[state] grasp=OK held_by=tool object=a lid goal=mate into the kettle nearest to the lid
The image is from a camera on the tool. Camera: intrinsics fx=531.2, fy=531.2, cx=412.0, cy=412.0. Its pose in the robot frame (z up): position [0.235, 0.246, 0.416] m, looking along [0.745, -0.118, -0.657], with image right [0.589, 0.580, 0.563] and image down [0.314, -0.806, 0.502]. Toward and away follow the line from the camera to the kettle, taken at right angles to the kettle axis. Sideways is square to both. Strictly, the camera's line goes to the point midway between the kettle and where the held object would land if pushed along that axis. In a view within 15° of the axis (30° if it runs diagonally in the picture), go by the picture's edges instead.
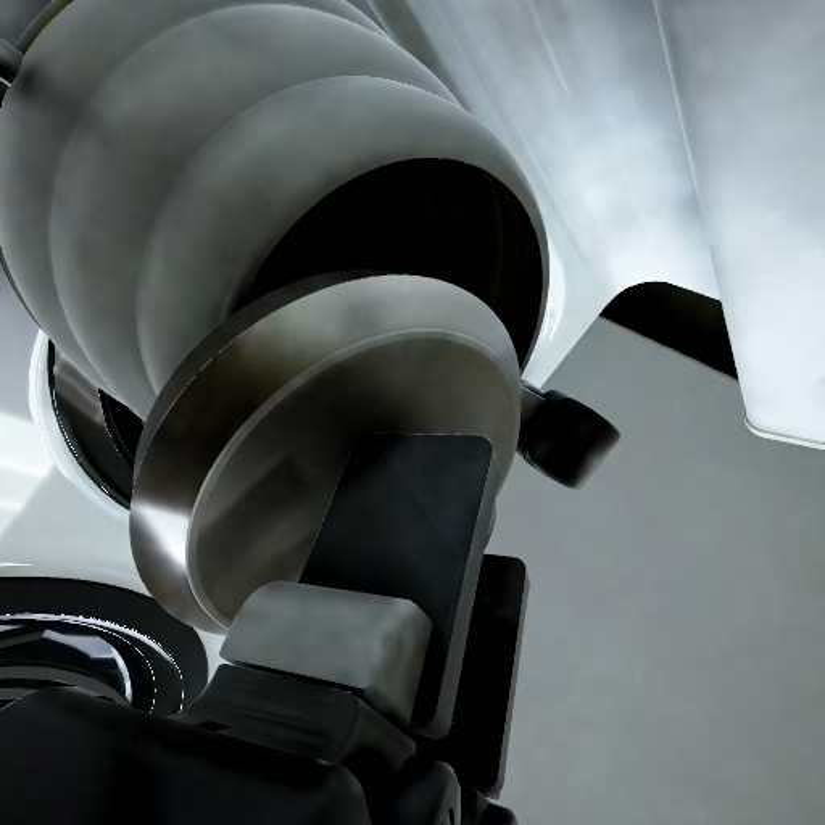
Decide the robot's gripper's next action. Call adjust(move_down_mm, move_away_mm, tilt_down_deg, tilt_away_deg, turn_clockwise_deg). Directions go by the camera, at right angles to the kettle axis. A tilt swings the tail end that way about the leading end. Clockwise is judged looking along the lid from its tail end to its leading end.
adjust(-25.7, 0.3, 0, 1, 0)

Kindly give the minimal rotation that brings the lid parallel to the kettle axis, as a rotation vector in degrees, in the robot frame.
[0, 1, 0]

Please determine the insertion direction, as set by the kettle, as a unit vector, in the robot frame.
[0.00, 0.00, -1.00]

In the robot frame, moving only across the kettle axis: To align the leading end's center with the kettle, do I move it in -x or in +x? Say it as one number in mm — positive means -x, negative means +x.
-5.4

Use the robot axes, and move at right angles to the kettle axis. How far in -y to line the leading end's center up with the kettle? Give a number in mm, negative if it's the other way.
-25.1
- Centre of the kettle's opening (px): (407, 352)
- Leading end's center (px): (338, 450)
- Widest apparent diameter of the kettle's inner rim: 375 px
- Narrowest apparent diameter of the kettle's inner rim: 271 px
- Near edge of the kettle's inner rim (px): (294, 217)
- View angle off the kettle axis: 44 degrees
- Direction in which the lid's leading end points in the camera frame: [-0.55, -0.50, 0.66]
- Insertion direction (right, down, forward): [-0.56, -0.50, 0.66]
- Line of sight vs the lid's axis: 46 degrees
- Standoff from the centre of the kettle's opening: 5.5 mm
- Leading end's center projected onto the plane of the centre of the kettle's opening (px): (326, 436)
